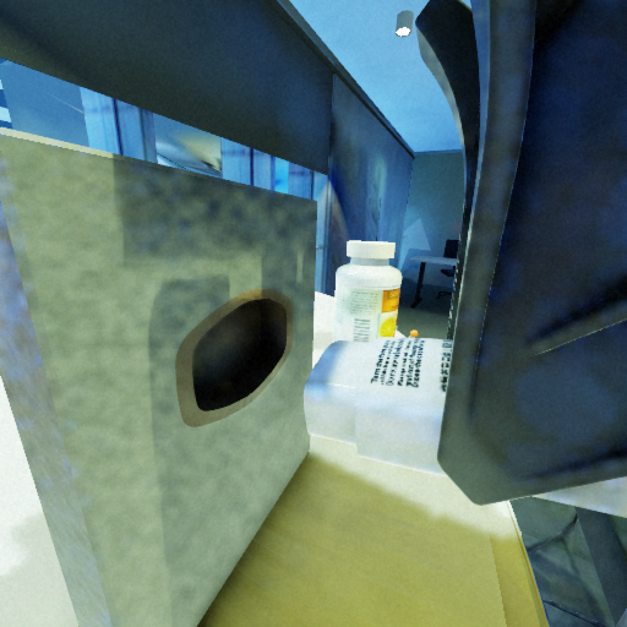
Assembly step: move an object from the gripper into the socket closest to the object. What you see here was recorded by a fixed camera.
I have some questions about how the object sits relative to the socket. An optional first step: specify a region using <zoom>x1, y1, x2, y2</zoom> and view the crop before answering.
<zoom>80, 80, 470, 470</zoom>
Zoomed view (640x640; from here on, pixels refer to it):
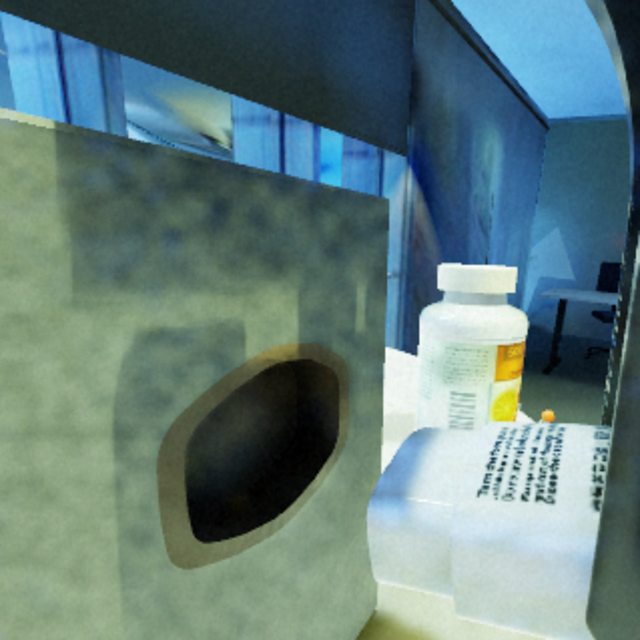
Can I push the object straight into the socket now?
Not yet. Swing the object's back end 7° toward the bottom of the picture and 4° to the far side, pivoting on its leading end. Shift the object 4 mm toward the top of the picture and 25 mm to the near side. Then guide it straight in.
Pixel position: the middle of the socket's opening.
(280, 441)
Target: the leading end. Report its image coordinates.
(411, 495)
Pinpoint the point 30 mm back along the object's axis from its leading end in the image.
(566, 514)
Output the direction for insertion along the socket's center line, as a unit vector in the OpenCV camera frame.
[-0.91, -0.14, 0.39]
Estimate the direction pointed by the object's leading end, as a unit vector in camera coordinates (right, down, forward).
[-0.91, -0.01, 0.42]
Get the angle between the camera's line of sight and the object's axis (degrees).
69°
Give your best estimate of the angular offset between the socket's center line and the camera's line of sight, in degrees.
57°
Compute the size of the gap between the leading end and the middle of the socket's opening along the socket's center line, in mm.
18 mm
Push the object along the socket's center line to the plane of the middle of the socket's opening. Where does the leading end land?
(335, 476)
